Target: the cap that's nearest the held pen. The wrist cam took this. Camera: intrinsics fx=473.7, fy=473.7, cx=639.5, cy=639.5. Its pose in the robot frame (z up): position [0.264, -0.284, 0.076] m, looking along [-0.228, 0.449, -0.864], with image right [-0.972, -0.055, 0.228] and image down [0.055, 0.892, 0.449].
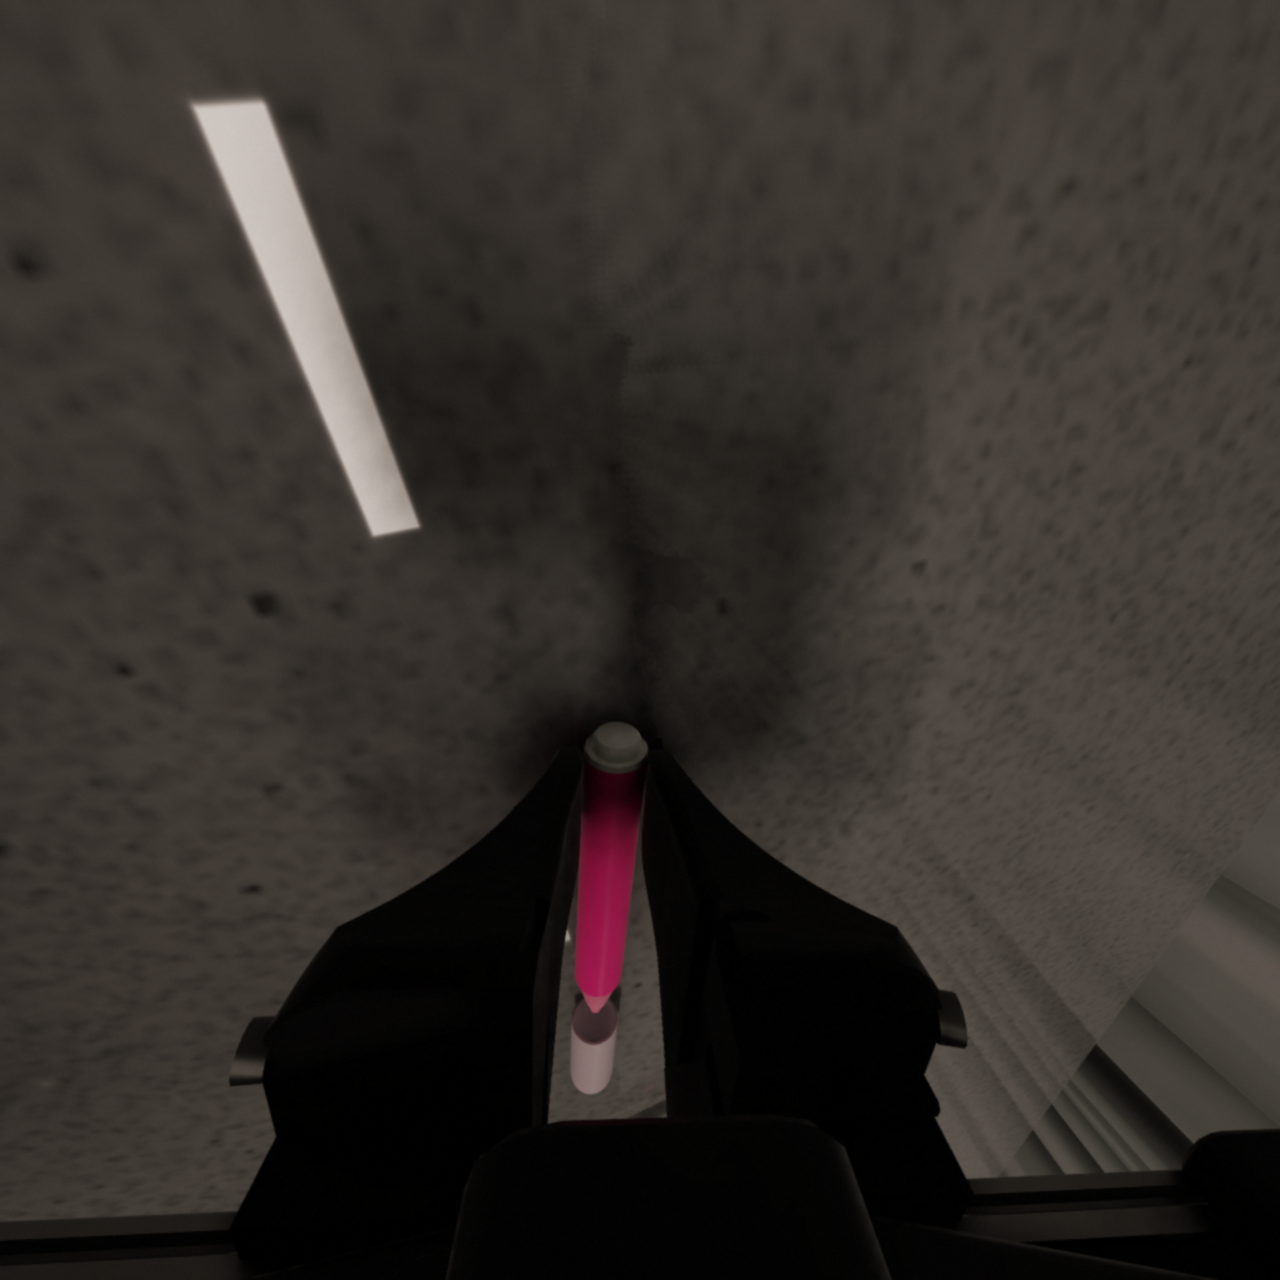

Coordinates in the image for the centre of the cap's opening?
(594, 1017)

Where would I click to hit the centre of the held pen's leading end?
(595, 1008)

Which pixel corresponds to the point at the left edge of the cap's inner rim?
(574, 1016)

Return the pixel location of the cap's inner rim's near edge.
(593, 1042)

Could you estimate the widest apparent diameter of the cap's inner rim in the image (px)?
48 px

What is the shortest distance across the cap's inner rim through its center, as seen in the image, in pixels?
41 px

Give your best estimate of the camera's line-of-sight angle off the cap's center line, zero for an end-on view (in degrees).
25 degrees

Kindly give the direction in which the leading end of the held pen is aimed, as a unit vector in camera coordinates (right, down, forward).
[-0.09, 0.89, 0.44]

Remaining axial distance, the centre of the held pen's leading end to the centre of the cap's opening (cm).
0.1 cm

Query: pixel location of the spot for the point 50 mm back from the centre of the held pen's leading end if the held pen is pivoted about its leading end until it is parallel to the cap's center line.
(601, 918)

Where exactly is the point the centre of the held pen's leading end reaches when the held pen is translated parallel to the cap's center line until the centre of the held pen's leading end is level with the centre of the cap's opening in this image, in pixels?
(595, 1010)

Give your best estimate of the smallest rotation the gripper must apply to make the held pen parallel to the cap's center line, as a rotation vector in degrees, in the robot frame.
[0, 0, 0]

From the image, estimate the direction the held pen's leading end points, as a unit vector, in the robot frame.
[0.03, 1.00, 0.00]

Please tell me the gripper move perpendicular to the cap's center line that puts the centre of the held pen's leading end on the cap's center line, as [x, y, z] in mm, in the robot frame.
[0.4, 0.0, 1.9]

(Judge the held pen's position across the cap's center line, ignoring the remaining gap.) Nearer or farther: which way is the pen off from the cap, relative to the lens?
Farther

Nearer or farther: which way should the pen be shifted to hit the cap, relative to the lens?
Nearer

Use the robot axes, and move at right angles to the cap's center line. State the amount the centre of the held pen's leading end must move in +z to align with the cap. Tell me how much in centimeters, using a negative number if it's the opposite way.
+0.2

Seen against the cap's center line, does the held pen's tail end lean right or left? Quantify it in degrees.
0 degrees
